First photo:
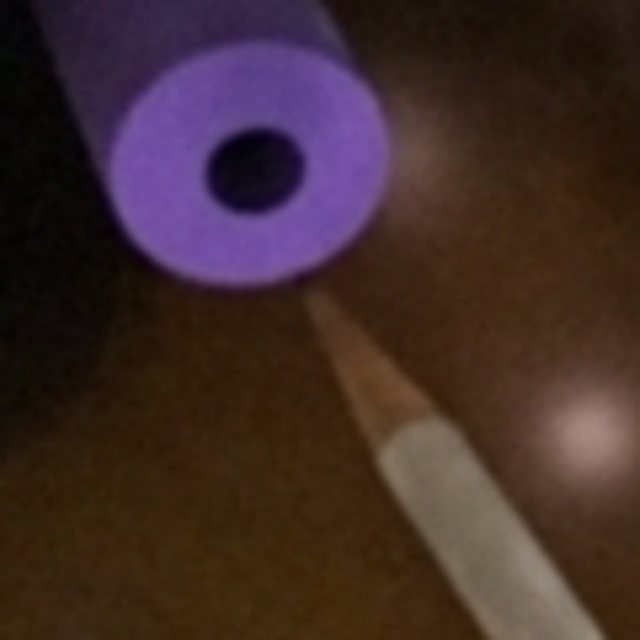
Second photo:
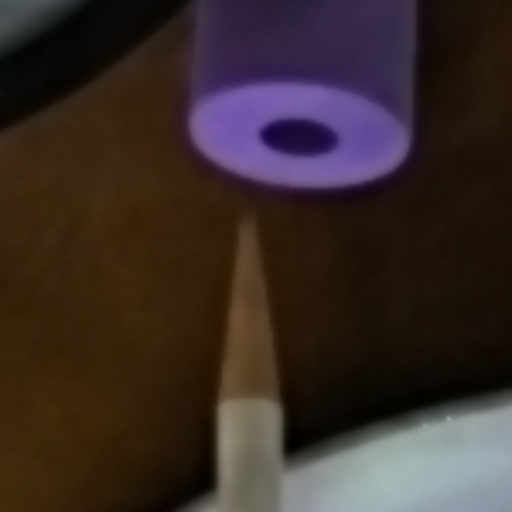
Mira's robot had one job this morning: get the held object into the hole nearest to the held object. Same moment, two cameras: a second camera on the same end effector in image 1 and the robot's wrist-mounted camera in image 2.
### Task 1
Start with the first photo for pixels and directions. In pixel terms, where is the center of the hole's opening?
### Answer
(255, 172)
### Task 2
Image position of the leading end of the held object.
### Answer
(299, 274)
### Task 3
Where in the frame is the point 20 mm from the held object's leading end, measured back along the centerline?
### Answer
(413, 444)
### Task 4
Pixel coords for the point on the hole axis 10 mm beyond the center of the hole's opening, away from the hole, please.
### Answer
(297, 258)
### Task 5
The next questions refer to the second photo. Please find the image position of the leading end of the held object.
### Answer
(248, 197)
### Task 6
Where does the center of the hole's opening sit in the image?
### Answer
(299, 137)
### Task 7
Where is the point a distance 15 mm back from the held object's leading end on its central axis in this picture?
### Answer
(249, 347)
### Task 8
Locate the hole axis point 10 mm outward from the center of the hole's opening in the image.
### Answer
(292, 233)
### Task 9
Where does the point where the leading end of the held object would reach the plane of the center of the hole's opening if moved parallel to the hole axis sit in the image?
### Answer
(251, 154)
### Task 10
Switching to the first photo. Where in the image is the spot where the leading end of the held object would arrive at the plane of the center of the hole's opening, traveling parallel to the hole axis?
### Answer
(280, 235)
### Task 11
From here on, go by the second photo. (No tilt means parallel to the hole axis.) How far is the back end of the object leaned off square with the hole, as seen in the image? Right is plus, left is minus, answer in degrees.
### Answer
5°
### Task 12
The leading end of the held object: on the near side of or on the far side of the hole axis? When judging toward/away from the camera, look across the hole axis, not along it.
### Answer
far side
